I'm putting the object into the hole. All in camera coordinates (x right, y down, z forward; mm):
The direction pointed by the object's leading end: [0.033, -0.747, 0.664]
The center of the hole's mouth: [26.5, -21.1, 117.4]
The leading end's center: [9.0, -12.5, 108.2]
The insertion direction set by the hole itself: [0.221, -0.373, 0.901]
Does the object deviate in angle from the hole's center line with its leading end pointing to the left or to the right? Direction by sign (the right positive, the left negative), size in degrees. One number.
-10

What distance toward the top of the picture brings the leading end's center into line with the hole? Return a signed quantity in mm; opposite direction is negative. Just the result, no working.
4.4

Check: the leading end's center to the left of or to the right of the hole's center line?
left

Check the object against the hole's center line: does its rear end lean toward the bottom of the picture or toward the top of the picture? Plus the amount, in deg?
down, 26 degrees
